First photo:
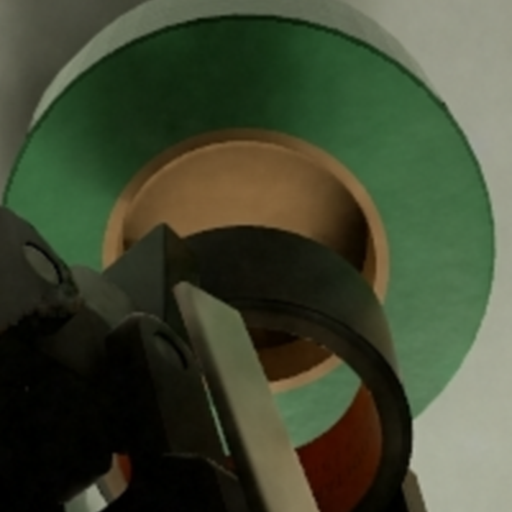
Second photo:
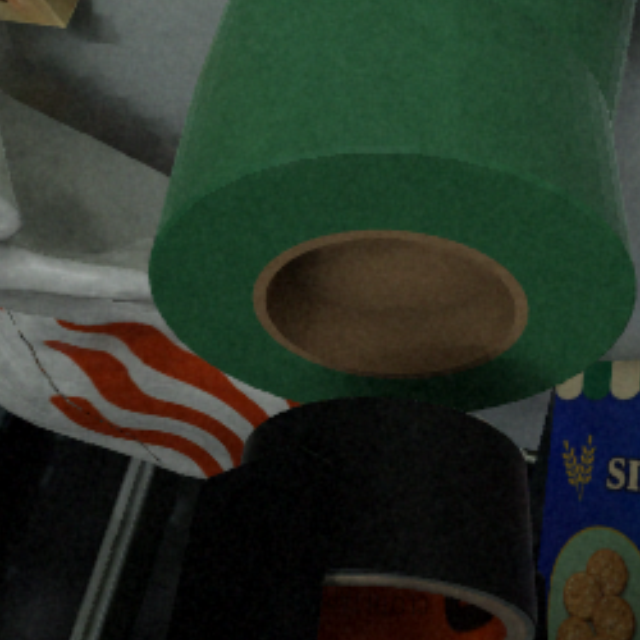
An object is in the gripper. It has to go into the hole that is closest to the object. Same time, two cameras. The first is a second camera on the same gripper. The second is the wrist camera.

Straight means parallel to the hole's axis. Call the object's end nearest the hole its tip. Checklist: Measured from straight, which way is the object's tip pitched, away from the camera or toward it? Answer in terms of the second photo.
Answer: The tip is pitched 4° away from the camera.

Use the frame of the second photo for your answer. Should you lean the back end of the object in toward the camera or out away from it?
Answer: away

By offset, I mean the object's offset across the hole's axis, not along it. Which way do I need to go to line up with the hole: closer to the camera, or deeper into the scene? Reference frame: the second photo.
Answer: Deeper into the scene.
